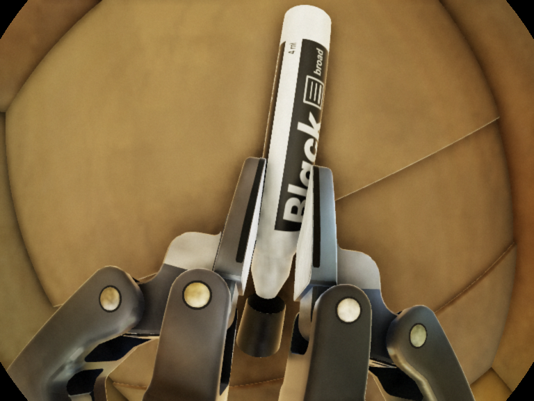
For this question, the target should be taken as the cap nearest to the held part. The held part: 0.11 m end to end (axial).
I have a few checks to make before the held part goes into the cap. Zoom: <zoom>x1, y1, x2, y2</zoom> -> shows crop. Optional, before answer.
<zoom>170, 150, 350, 330</zoom>
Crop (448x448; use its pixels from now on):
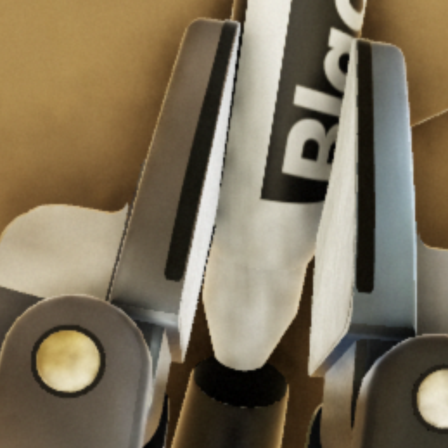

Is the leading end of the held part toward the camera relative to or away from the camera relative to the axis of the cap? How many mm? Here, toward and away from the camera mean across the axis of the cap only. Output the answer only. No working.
2.6 mm away

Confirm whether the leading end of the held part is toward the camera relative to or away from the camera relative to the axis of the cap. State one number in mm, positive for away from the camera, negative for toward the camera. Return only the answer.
2.6

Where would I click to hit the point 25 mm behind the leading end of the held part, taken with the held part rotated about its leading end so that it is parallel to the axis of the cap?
(268, 207)

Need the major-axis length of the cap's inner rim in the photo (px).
95

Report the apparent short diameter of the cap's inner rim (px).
51

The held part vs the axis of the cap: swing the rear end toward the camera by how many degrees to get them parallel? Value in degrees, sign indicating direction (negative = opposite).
-1.2

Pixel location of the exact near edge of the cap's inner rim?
(235, 407)

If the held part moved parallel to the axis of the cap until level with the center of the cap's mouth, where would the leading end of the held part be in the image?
(237, 370)

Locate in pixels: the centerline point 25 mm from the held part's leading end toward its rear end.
(266, 207)

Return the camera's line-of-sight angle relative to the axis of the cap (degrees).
55.9

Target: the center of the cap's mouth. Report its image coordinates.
(240, 380)

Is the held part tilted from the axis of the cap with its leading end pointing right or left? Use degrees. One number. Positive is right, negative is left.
0.5

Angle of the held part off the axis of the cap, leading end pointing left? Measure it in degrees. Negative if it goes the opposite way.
-0.5

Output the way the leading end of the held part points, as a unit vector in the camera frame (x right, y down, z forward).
[-0.15, 0.98, 0.15]

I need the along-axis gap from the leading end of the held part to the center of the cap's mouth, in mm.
2.9

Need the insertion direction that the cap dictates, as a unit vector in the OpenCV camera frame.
[-0.16, 0.98, 0.13]

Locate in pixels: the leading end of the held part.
(240, 356)

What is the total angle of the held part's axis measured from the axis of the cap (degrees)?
1.3
